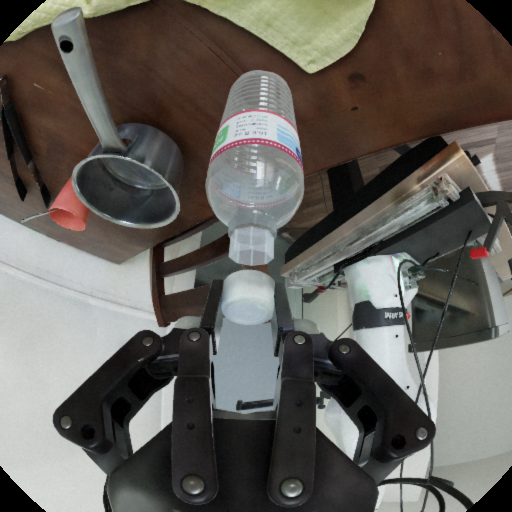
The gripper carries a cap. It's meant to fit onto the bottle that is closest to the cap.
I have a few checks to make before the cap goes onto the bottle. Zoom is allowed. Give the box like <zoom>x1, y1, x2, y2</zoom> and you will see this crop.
<zoom>170, 220, 300, 350</zoom>
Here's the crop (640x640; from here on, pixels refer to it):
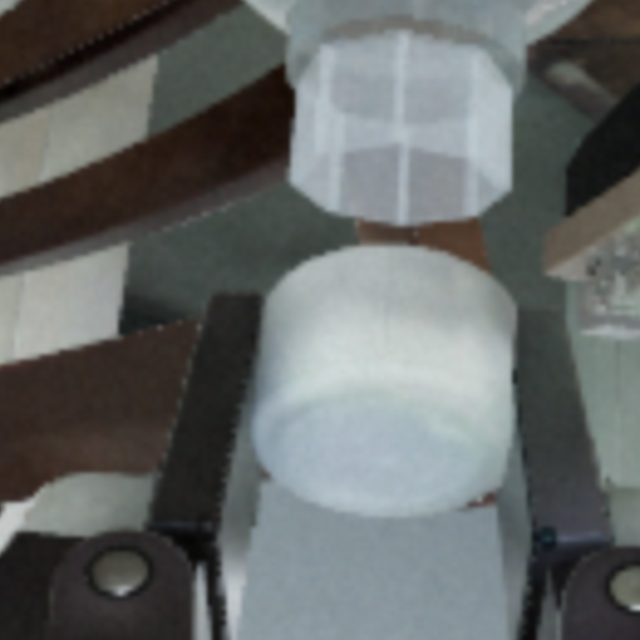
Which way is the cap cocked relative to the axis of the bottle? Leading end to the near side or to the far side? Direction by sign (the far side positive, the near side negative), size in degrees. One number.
23
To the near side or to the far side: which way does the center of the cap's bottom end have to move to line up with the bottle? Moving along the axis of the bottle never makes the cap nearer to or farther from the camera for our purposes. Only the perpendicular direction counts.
Near side
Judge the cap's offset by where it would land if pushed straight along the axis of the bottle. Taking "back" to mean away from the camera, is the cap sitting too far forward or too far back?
too far back
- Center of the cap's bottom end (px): [391, 332]
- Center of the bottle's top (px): [398, 185]
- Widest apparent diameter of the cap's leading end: 260 px
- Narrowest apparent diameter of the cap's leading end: 163 px
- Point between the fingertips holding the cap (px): [389, 360]
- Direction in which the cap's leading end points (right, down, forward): [0.01, -0.68, 0.73]
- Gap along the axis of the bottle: 14 mm
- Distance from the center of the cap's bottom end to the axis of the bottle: 9 mm
